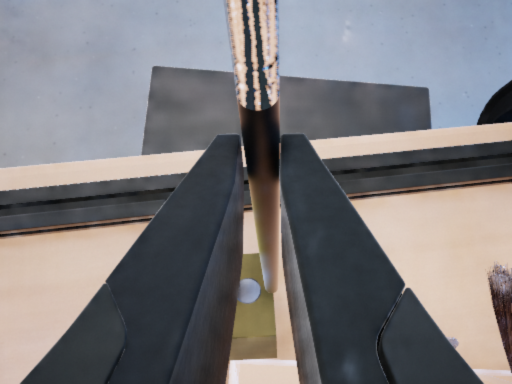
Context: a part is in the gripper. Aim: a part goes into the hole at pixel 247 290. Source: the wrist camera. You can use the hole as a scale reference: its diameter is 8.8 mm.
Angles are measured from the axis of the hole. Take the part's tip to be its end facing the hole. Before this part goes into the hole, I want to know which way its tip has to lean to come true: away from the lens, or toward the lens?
Toward the lens
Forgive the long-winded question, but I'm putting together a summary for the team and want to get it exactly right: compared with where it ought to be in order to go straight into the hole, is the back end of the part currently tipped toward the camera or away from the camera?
Toward
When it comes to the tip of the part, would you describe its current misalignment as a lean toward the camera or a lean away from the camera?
Away
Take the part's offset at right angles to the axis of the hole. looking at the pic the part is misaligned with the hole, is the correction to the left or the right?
to the left
